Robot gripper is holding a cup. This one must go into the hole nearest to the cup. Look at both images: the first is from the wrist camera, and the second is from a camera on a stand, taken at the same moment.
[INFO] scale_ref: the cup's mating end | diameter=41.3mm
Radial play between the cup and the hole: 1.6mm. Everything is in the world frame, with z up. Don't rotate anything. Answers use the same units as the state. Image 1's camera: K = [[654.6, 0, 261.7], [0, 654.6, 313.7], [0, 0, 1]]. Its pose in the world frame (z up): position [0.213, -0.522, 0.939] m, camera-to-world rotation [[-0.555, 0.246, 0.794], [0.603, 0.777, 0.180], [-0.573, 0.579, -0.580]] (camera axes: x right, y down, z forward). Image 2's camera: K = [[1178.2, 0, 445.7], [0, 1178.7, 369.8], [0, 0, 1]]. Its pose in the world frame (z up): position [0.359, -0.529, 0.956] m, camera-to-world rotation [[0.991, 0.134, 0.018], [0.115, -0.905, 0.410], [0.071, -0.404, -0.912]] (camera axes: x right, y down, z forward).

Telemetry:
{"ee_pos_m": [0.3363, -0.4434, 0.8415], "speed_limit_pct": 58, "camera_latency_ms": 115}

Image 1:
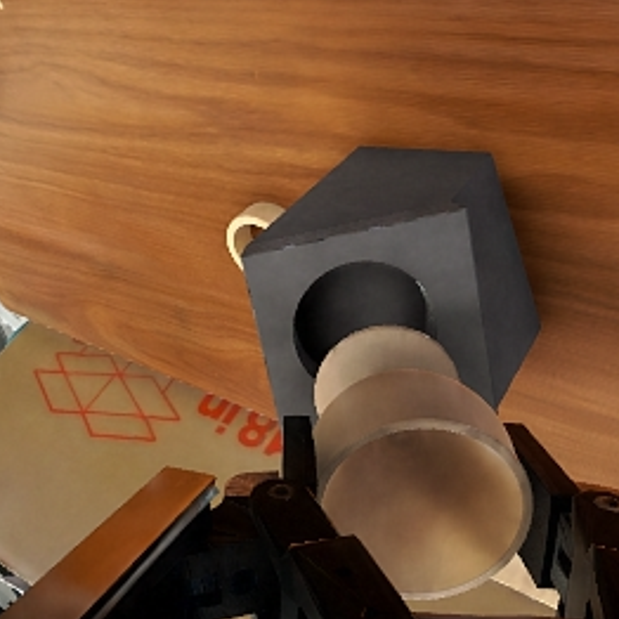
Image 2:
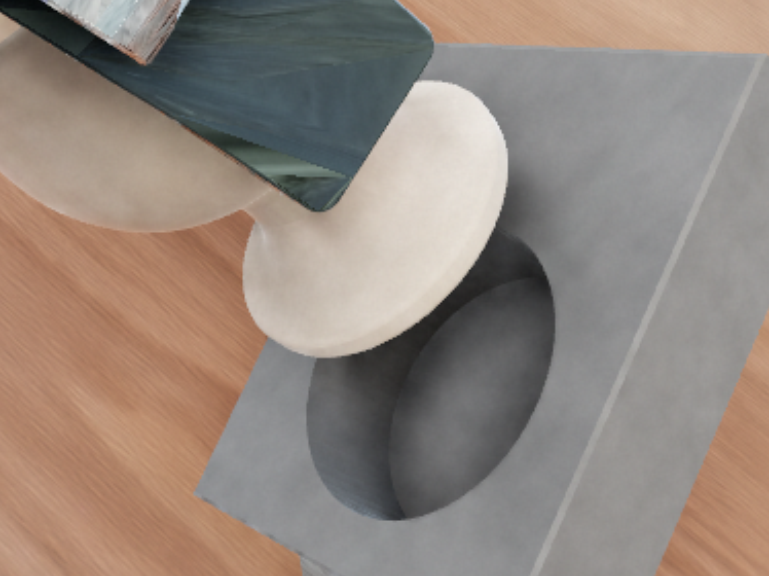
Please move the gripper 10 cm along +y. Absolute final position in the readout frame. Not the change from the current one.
[0.3363, -0.3434, 0.8415]
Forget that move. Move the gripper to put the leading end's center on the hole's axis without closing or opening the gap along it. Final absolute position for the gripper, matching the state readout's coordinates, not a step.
[0.3338, -0.4568, 0.8388]
